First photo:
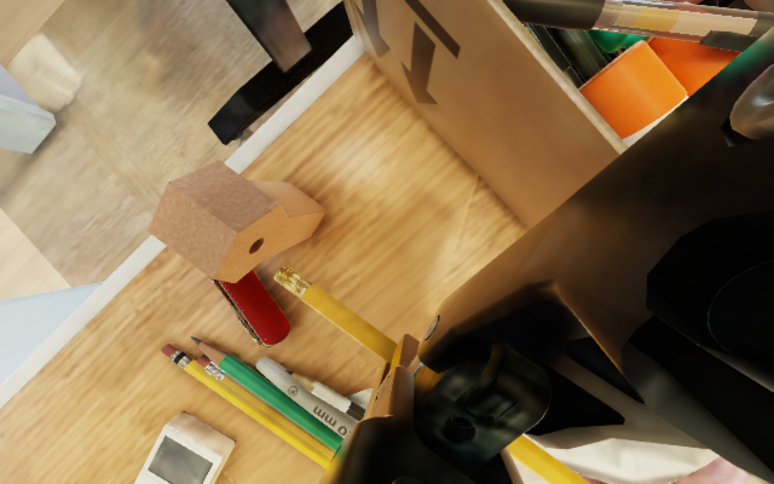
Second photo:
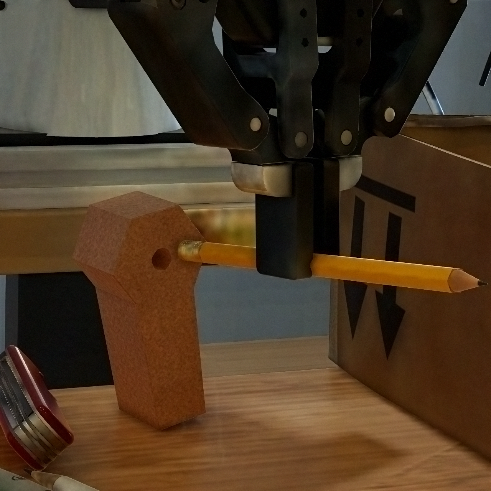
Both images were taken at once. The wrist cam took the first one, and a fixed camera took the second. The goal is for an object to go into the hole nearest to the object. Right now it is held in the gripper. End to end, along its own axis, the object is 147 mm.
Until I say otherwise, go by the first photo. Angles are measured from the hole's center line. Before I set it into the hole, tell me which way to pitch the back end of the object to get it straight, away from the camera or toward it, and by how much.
Away from the camera by 8°
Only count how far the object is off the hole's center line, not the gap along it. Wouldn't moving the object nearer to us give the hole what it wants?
No
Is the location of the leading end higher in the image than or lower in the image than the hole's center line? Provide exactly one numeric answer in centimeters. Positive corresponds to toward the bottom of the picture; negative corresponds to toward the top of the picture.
0.26
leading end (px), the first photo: [280, 271]
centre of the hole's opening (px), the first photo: [256, 245]
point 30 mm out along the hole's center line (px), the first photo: [315, 288]
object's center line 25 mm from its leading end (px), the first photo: [332, 309]
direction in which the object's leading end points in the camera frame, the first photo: [-0.82, -0.55, 0.15]
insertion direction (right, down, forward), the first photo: [-0.81, -0.58, 0.02]
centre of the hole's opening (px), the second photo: [161, 259]
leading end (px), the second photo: [185, 249]
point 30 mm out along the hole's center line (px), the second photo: [207, 276]
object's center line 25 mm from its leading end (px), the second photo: [228, 254]
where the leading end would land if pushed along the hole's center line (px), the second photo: [161, 240]
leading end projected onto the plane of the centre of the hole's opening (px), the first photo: [247, 247]
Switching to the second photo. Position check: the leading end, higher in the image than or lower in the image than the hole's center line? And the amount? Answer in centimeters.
higher, 0.63 cm
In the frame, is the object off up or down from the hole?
up
